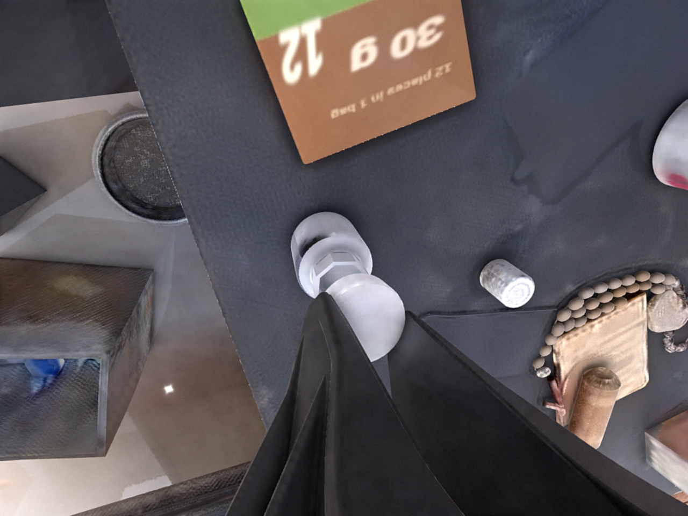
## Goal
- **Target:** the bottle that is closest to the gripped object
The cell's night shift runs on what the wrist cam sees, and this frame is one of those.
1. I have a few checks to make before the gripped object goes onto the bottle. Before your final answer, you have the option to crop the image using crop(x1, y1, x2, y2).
crop(300, 240, 440, 380)
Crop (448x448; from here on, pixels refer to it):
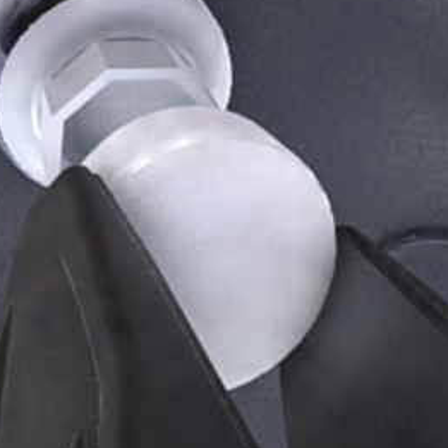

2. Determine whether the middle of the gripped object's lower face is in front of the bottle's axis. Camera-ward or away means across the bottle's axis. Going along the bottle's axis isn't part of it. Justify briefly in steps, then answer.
Leading end at (176, 227), bottle at (135, 147)
Gap along the axis ≈ 18.5 mm
Pushed straight on, it lands at (137, 139)
Its miss has a component of 6.0 px toward the viewer
Scale that way ≈ 7.2 px/mm
Offset = 6.0 / 7.2 = 0.8 mm
Answer: yes

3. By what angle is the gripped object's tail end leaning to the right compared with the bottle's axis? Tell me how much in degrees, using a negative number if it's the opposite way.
+7

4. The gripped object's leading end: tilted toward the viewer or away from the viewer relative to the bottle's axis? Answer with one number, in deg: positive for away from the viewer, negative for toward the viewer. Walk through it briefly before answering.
Leading end at (176, 227)
10 mm back along its center line: (208, 268)
If it were straight, that would be at (201, 286)
The difference has a component of 12.1 px toward the viewer
At about 8.19 px/mm, that's 12.1 / 8.19 = 1.5 mm
Its tail end leans asin(1.5 / 10) = 9° that way, so its leading end points away from the viewer
Answer: +9

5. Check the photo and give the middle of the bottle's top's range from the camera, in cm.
13.8 cm

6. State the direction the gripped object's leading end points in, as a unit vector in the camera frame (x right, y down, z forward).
[-0.28, -0.25, 0.93]

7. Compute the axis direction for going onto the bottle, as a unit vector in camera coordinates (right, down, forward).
[-0.22, -0.43, 0.88]

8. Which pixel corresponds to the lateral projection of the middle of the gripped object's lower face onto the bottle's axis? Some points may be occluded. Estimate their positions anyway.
(173, 235)
